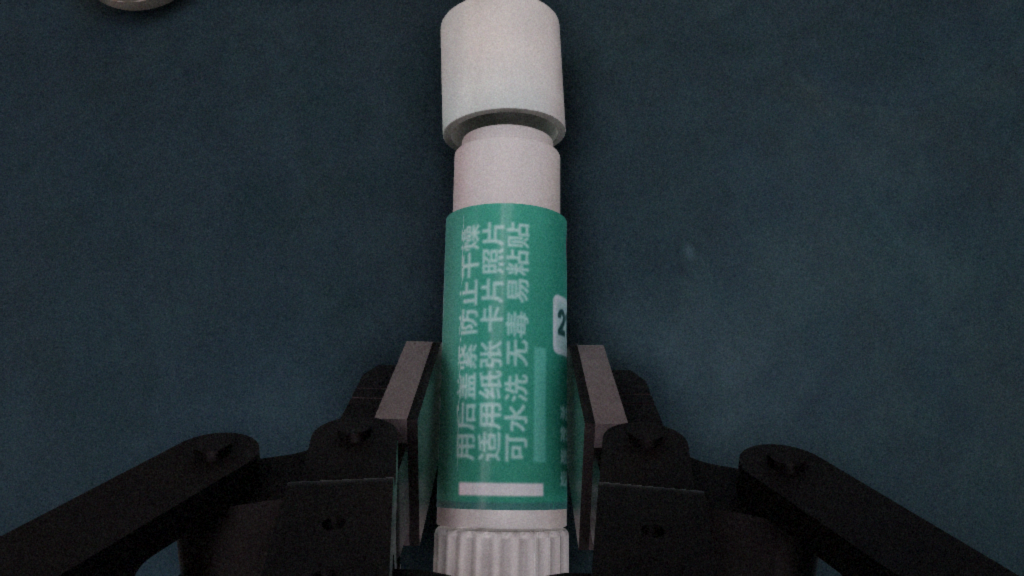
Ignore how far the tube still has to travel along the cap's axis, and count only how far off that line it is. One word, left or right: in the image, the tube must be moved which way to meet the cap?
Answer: left
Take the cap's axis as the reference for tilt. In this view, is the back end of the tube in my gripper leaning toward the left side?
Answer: Yes
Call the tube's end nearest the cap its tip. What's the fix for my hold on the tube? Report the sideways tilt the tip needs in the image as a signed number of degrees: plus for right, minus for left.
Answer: -3°
